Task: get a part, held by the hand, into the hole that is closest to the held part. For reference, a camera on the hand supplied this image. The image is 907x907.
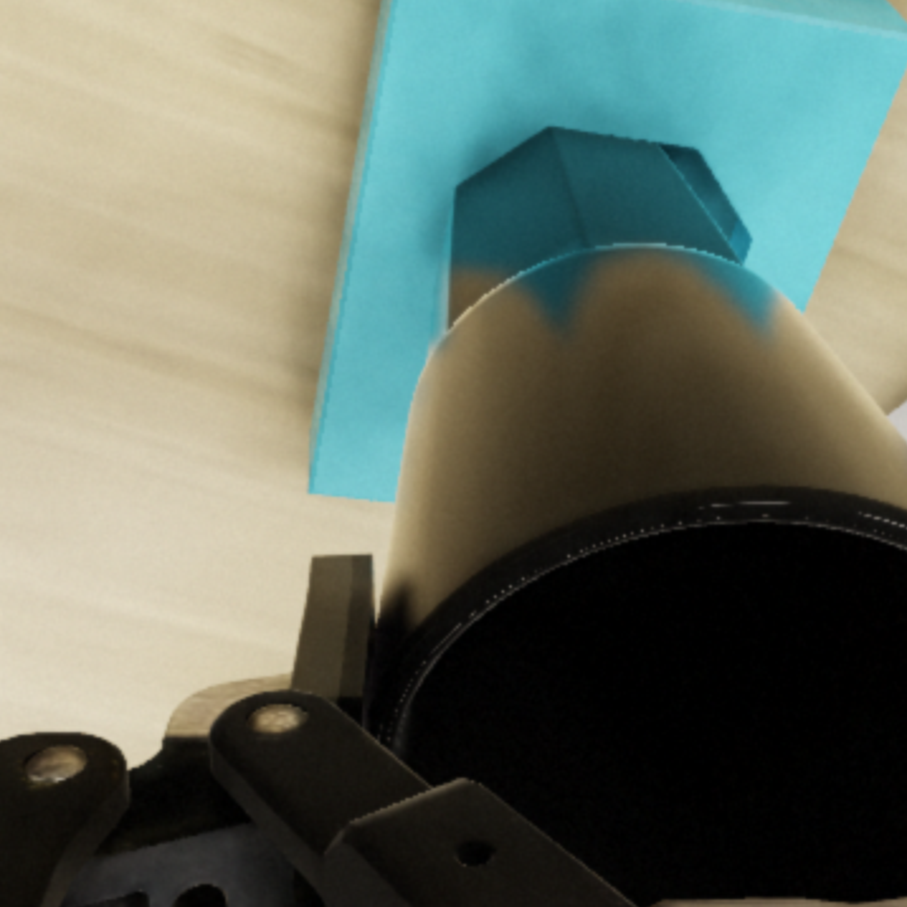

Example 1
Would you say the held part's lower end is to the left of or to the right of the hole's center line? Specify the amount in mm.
Left, 4.0 mm
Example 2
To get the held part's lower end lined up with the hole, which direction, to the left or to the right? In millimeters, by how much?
Right, 4.0 mm
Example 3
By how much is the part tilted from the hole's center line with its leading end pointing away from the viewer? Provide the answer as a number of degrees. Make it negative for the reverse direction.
4.3
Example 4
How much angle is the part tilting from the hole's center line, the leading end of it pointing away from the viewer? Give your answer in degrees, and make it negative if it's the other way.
4.3
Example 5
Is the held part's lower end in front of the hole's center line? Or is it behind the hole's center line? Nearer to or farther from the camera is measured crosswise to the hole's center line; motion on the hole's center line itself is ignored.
In front
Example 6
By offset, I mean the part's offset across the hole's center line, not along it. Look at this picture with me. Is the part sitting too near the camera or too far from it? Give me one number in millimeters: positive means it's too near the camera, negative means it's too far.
+7.9 mm
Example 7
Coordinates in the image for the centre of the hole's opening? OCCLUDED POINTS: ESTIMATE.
(597, 271)
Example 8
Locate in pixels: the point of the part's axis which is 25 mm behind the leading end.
(587, 316)
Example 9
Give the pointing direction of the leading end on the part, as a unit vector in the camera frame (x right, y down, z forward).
[-0.02, -0.55, 0.83]
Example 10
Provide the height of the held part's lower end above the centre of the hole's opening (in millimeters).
4.1 mm
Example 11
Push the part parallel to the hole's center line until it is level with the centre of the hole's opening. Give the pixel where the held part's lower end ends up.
(568, 244)
